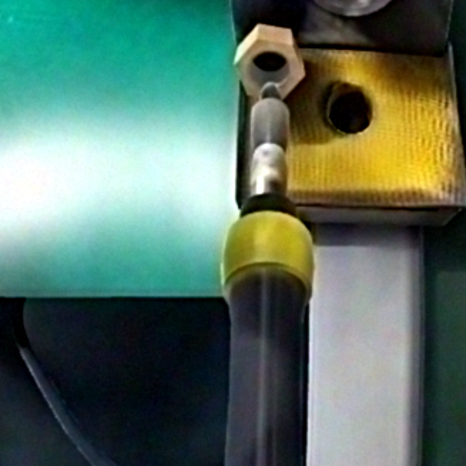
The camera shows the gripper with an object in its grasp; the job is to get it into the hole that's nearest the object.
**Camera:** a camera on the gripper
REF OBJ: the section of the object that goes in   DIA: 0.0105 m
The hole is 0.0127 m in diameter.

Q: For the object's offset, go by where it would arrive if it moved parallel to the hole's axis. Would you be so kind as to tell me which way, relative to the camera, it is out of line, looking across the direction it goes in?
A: Away from the camera
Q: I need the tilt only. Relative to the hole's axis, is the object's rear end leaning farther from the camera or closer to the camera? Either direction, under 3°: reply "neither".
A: Farther
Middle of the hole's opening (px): (269, 70)
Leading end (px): (270, 84)
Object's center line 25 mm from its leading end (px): (270, 129)
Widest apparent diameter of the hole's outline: 41 px
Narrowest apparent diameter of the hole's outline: 37 px
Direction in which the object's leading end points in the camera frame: [0.03, -0.84, 0.54]
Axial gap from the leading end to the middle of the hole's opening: 7.6 mm
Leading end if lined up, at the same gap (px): (269, 76)
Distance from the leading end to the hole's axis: 2.6 mm
